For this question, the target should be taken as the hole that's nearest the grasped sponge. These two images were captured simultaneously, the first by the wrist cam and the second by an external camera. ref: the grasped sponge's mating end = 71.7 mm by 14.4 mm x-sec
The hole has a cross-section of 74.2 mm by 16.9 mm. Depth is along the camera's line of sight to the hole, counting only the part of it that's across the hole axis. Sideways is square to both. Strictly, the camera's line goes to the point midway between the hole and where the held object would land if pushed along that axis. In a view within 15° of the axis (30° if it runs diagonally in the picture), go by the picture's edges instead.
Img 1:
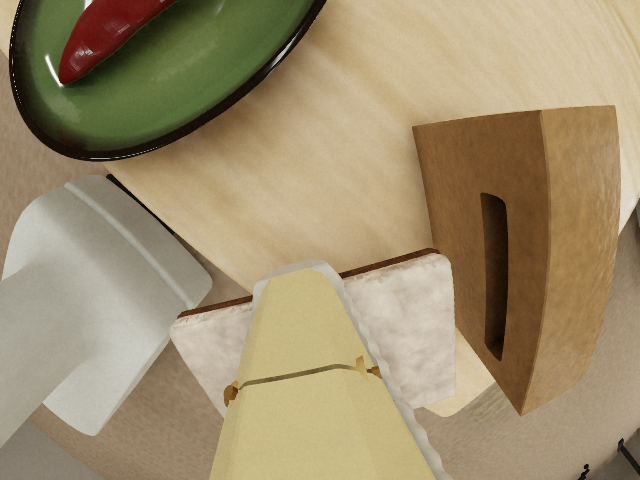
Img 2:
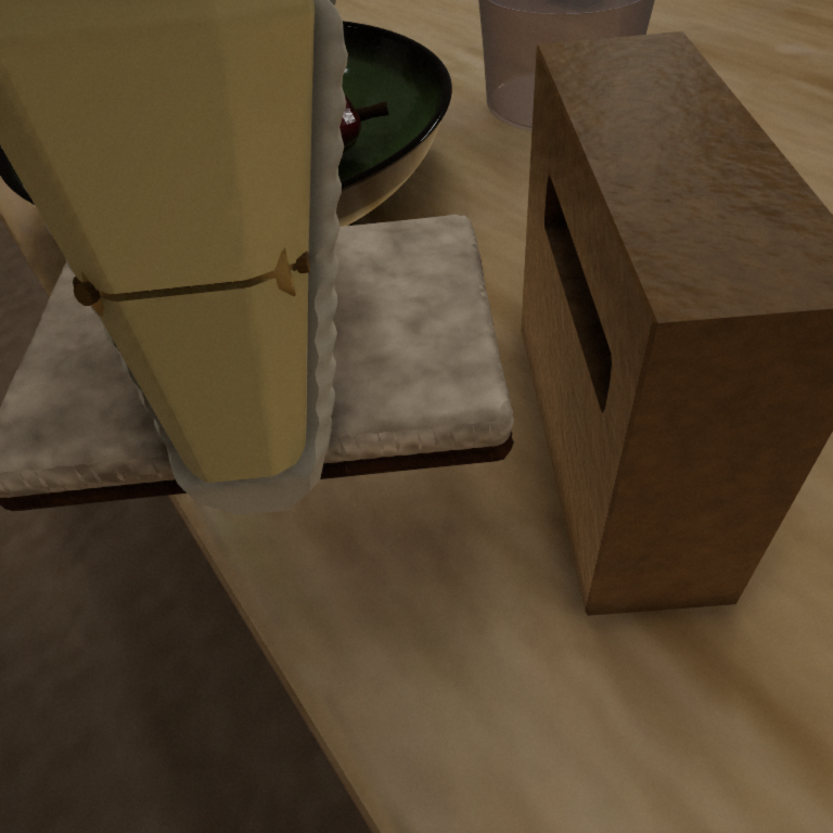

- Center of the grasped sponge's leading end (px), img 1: (453, 329)
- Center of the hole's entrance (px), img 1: (496, 286)
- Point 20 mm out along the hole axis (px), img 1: (452, 302)
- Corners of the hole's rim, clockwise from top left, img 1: (479, 190), (505, 199), (501, 365), (484, 344)
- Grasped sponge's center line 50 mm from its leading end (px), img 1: (332, 364)
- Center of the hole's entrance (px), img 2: (572, 279)
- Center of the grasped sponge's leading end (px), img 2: (493, 321)
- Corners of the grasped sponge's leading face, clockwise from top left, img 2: (474, 213), (519, 412), (517, 456), (475, 256)
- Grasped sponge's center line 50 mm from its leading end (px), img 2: (274, 345)
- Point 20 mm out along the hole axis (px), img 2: (488, 287)
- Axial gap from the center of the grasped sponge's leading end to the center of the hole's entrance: 20.5 mm
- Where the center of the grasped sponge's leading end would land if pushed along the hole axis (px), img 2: (584, 313)
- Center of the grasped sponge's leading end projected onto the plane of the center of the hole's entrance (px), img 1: (495, 313)
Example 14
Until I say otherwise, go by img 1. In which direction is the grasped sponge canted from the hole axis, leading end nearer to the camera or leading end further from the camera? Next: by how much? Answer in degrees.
Nearer, 1°
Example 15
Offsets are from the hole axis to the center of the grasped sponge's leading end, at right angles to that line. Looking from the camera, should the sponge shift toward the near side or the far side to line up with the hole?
Near side
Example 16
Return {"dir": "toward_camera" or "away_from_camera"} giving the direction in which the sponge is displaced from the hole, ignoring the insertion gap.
{"dir": "away_from_camera"}
